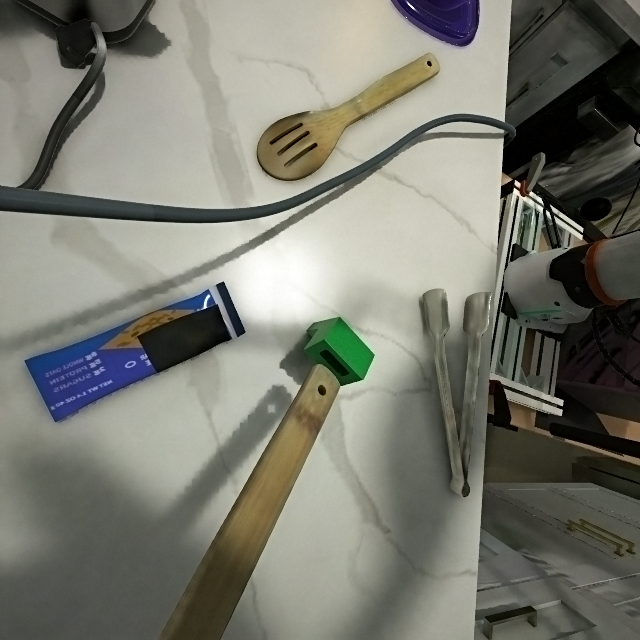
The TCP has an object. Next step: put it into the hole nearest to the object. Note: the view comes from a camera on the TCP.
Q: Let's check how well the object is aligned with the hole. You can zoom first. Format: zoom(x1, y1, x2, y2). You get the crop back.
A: zoom(190, 330, 360, 500)
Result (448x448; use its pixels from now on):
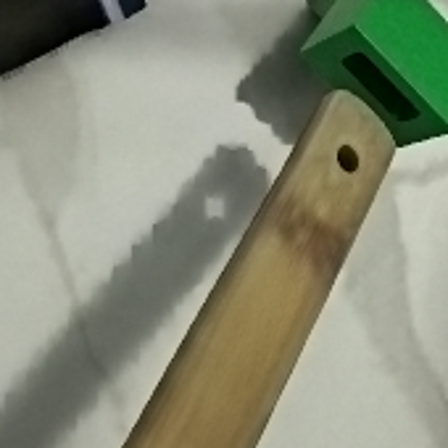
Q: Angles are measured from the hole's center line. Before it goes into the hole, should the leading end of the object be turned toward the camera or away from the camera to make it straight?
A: toward
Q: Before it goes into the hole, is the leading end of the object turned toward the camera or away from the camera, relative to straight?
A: away
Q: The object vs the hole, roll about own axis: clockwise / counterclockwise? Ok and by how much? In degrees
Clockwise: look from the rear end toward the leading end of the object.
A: Counterclockwise, 2°
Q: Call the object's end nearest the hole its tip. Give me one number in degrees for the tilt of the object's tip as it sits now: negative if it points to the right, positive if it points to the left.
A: +2°
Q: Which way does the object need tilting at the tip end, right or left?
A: Right
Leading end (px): (363, 112)
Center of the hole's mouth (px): (380, 87)
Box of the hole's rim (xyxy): [338, 50, 423, 123]
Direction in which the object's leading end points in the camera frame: [0.38, -0.55, 0.74]
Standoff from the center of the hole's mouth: 11 mm
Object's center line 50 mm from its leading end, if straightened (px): (274, 264)
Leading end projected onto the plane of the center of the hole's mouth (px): (379, 85)
